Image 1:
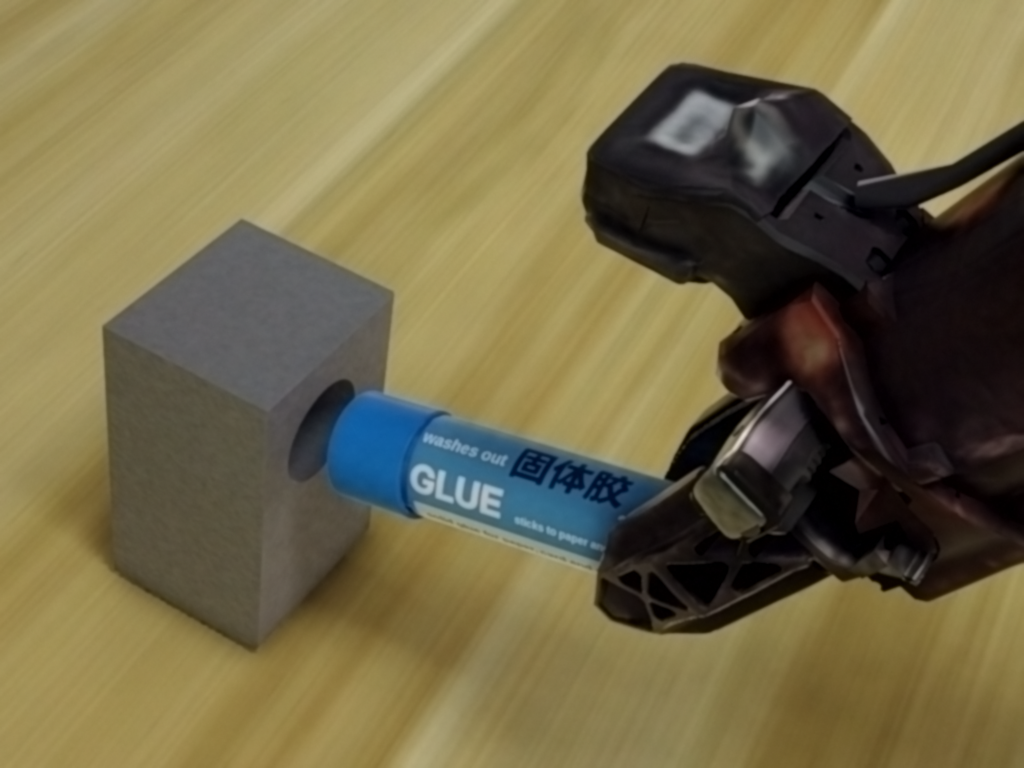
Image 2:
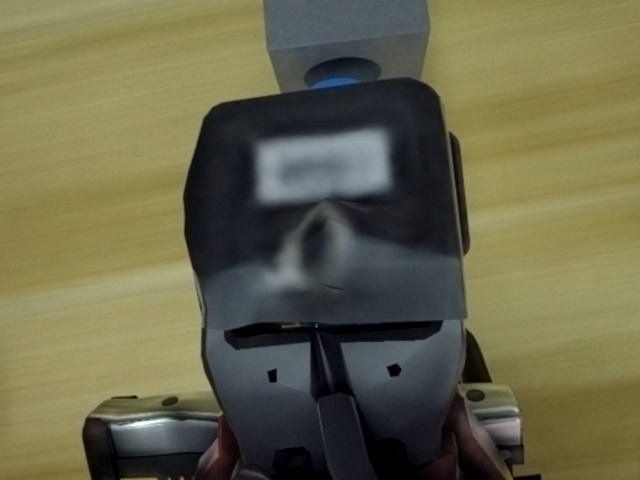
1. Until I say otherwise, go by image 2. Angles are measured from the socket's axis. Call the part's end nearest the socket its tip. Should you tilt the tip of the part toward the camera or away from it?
toward
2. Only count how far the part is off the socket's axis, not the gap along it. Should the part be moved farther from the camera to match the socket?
Yes
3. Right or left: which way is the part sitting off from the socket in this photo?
left
